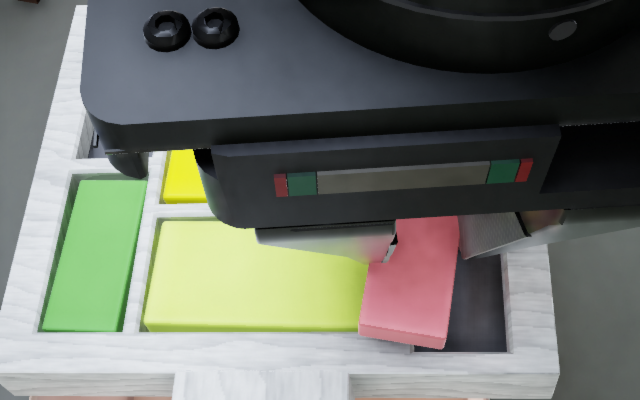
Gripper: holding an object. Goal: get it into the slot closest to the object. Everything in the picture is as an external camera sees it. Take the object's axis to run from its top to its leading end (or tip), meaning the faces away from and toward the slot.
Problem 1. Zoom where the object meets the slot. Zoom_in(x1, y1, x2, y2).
zoom_in(330, 90, 640, 400)
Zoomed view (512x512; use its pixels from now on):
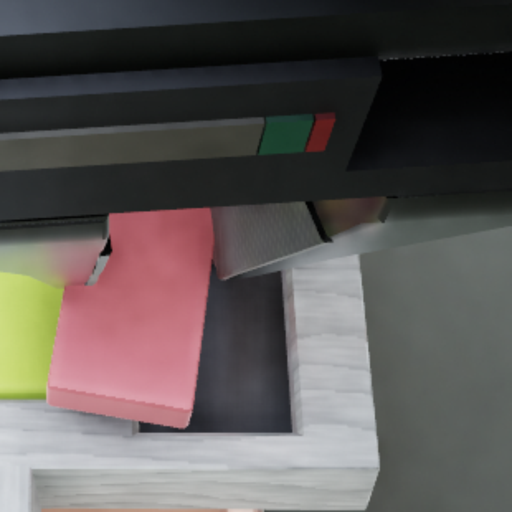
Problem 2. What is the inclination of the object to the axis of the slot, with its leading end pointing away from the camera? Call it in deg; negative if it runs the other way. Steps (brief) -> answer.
If it were straight, the object would be seen about 27° from end-on
It's seen about 26° from end-on
Its top leans 27 - 26 = 1° towards the camera, so its leading end points away from the camera
=> 1
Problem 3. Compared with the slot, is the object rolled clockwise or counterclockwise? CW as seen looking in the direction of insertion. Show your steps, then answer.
Across its leading end, its midline runs from [70, 263] to [206, 285]
Matched to the slot, that would run from [70, 272] to [206, 276]
So it's rolled about 8° clockwise
=> clockwise
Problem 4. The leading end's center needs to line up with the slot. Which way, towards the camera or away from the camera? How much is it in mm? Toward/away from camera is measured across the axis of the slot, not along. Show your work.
Leading end at [138, 274], slot at [211, 280]
Gap along the axis ≈ 5.3 mm
Pushed straight in, it lands at [139, 291]
Its miss has a component of 10.9 px towards the camera
Scale that way ≈ 6.25 px/mm
Offset = 10.9 / 6.25 = 1.7 mm
=> away, 1.7 mm
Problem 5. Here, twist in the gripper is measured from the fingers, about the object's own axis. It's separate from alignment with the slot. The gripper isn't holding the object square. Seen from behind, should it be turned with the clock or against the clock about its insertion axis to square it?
It should be turned against the clock.
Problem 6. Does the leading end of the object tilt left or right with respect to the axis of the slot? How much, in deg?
left, 5°
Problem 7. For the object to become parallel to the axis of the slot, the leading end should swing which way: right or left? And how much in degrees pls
right, 5°
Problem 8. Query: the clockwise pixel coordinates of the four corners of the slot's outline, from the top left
[132, 146], [280, 142], [300, 433], [134, 433]
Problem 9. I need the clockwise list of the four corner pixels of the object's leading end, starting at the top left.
[94, 134], [223, 153], [187, 431], [45, 407]
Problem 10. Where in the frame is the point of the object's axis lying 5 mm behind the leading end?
[140, 259]
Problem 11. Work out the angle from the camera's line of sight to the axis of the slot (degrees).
27°
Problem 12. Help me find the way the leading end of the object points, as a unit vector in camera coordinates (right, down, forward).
[0.03, 0.48, 0.87]
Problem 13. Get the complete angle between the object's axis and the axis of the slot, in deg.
6°
